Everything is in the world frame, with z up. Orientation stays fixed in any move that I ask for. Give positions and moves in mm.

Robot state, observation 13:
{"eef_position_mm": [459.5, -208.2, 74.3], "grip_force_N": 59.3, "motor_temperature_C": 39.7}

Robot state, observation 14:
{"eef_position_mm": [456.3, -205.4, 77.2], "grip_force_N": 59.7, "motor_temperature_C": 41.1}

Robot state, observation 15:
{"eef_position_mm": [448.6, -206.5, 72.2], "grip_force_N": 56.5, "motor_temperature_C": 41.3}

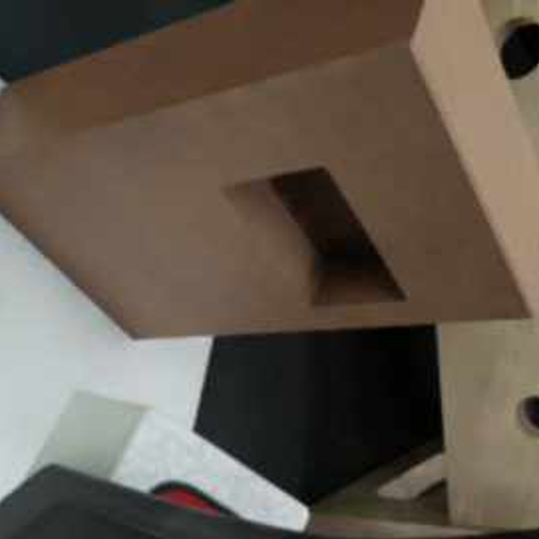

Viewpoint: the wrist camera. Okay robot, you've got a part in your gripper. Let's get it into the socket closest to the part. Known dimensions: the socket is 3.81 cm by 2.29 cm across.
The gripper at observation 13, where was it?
[459.5, -208.2, 74.3]
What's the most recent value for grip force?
56.5 N
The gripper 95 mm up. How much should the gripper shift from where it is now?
[0.0, 0.0, 95.0]
